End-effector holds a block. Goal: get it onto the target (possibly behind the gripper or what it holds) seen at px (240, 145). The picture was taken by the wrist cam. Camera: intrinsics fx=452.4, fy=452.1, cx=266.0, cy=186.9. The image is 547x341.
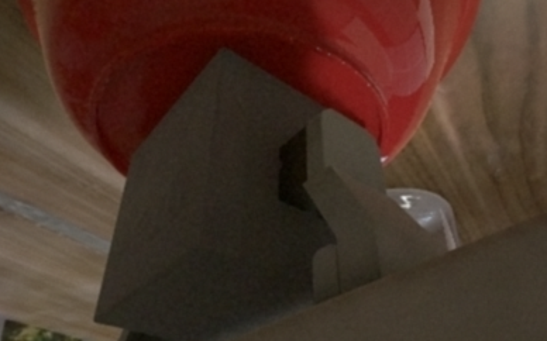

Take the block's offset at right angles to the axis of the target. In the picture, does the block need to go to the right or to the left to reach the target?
It needs to go to the left.

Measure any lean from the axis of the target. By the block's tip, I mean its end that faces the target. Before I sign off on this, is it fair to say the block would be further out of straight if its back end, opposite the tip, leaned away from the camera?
No

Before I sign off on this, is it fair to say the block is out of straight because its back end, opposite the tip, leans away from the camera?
No

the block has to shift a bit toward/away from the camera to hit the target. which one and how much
away, 3 mm
